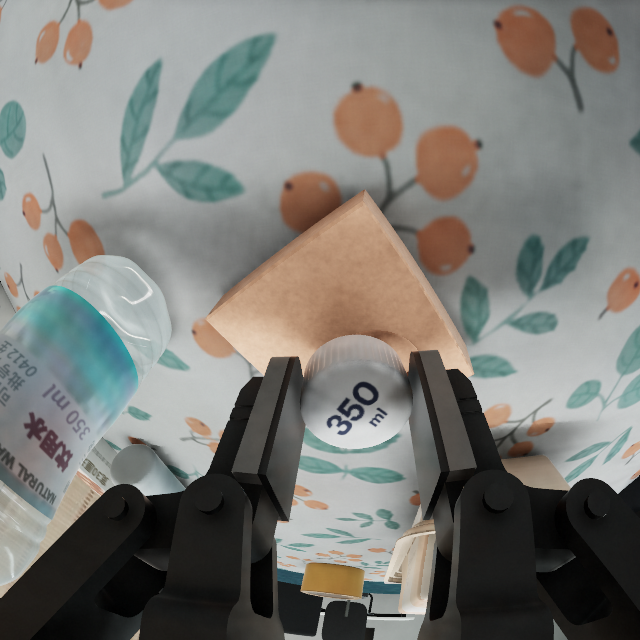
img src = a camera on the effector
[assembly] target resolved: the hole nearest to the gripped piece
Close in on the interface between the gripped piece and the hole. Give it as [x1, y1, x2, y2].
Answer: [240, 200, 490, 450]
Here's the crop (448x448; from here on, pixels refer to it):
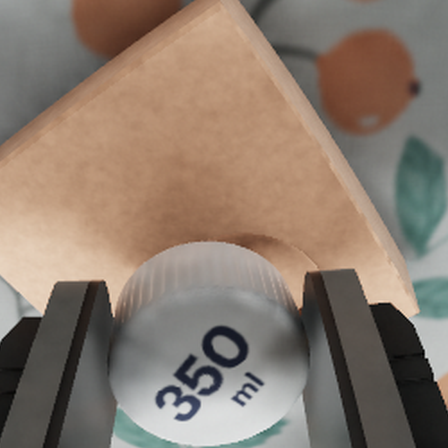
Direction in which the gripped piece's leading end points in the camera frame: [0.04, -0.38, 0.93]
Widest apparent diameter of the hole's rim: 164 px
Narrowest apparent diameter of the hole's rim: 120 px
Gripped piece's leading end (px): (205, 322)
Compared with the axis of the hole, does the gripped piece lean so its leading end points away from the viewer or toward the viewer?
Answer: Away
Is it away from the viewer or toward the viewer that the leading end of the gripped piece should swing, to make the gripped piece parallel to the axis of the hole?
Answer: Toward
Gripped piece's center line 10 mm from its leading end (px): (208, 359)
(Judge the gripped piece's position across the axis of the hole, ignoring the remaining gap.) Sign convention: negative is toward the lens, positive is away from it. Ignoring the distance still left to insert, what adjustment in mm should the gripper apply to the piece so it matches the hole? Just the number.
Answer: 9.2
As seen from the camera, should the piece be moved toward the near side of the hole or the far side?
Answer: far
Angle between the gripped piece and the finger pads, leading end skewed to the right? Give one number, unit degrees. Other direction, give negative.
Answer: -3.8
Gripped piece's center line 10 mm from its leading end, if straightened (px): (199, 369)
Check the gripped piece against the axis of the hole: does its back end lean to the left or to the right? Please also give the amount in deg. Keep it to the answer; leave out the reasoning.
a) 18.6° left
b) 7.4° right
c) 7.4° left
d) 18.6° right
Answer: b
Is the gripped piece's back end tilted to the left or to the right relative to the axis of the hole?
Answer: Right
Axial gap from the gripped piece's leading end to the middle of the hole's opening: 15.9 mm
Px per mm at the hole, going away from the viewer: 3.8
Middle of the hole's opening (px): (243, 299)
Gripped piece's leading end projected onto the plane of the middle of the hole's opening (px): (211, 261)
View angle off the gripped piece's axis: 33.2°
